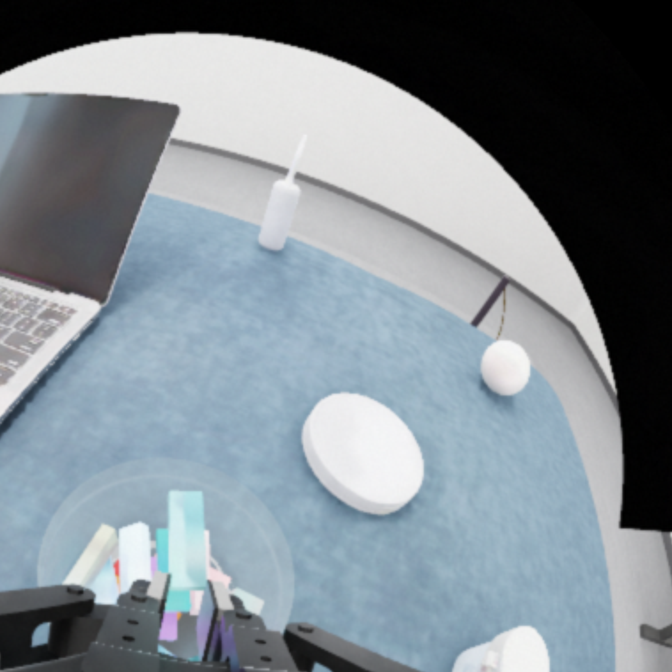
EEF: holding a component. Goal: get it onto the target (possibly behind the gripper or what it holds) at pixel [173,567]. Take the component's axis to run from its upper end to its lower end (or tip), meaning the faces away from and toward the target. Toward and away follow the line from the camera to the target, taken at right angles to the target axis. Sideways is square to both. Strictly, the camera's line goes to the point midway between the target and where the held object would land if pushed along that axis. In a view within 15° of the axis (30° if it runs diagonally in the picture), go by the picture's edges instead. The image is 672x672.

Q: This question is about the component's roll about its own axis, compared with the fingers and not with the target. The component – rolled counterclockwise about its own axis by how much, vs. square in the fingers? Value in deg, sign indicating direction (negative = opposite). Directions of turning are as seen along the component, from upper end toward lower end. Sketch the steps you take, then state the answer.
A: Across its lower end, its midline runs from x=168, y=542 to x=202, y=542
Square in the fingers, that would run from x=168, y=539 to x=202, y=545
So it's rolled about 11° counterclockwise
=> 11

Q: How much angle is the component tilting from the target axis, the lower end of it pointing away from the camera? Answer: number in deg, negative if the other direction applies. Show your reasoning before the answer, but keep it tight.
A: If it were straight, the component would be seen about 24° from end-on
It's seen about 18° from end-on
Its upper end leans 24 - 18 = 6° closer to the camera, so its lower end points farther from the camera
=> 6

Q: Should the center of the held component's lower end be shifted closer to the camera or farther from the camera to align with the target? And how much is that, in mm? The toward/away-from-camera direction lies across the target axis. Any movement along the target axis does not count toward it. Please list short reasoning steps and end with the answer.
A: Lower end at x=185, y=542, target at x=173, y=567
Gap along the axis ≈ 29.1 mm
Pushed straight on, it lands at x=175, y=564
Its miss has a component of 4.4 px farther from the camera
Scale that way ≈ 1.91 px/mm
Offset = 4.4 / 1.91 = 2.3 mm
=> closer, 2.3 mm
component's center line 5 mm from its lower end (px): x=186, y=539
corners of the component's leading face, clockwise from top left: x=167, y=496, x=199, y=497, x=204, y=590, x=169, y=591
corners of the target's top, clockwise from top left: x=156, y=528, x=185, y=528, x=191, y=609, x=160, y=610
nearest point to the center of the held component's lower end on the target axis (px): x=183, y=547
